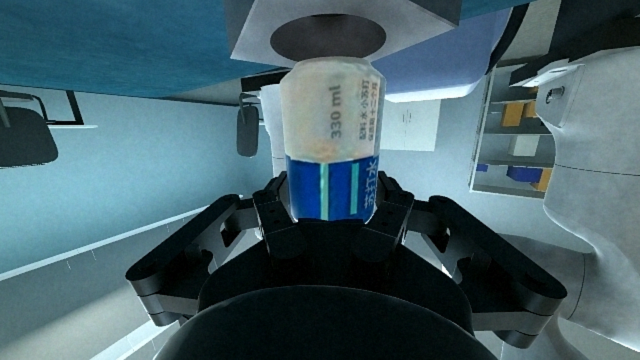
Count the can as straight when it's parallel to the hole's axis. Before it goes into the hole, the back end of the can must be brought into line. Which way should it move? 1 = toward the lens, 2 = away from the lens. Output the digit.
1

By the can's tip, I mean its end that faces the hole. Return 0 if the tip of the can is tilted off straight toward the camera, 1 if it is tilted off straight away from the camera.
0

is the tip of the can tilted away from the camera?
no

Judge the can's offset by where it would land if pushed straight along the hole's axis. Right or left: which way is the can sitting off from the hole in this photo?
right

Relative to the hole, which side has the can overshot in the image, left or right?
Right

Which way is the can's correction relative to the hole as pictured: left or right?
Left
